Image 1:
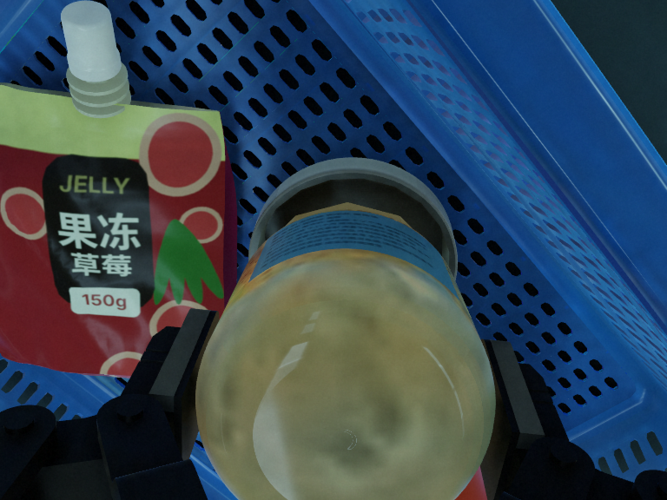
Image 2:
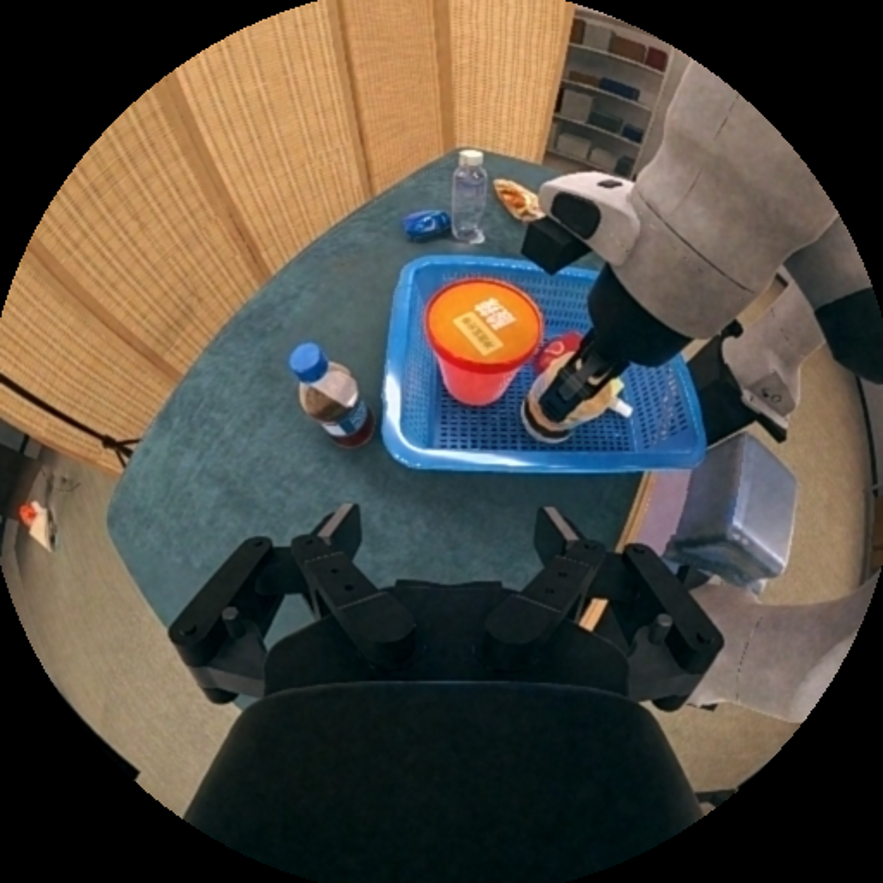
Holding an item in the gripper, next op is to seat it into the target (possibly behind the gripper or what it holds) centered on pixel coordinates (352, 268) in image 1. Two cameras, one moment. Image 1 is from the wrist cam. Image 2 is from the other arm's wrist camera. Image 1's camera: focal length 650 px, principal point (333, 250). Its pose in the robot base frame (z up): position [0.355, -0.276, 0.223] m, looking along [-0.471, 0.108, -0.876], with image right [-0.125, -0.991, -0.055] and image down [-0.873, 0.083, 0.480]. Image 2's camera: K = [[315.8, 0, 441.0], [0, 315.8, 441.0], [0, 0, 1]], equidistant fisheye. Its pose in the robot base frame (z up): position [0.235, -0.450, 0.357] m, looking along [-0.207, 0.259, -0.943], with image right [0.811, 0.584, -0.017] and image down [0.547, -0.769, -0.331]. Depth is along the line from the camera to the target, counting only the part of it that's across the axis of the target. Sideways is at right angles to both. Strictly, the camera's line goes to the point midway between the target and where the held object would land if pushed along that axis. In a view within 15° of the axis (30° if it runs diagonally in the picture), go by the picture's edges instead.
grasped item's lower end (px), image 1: (347, 299)
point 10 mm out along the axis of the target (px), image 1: (351, 284)
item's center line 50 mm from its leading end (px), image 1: (345, 376)
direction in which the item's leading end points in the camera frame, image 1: [0.03, -0.30, 0.95]
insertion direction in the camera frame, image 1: [0.06, -0.48, 0.88]
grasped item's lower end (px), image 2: (553, 403)
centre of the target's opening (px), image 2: (551, 411)
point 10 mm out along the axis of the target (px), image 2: (554, 407)
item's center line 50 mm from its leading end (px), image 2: (575, 389)
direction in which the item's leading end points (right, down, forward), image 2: [-0.11, 0.18, 0.98]
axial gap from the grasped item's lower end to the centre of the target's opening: 14.0 mm
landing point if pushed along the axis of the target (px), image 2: (550, 408)
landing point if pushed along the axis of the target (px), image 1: (348, 276)
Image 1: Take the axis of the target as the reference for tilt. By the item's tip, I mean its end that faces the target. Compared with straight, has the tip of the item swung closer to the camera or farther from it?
farther
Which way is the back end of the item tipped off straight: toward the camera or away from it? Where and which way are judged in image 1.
The back end is tipped toward the camera.
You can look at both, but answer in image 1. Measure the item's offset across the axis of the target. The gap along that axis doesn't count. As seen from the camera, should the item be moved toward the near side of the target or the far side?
near
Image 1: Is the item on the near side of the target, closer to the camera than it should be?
No
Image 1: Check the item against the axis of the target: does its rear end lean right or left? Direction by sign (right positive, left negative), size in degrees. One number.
1
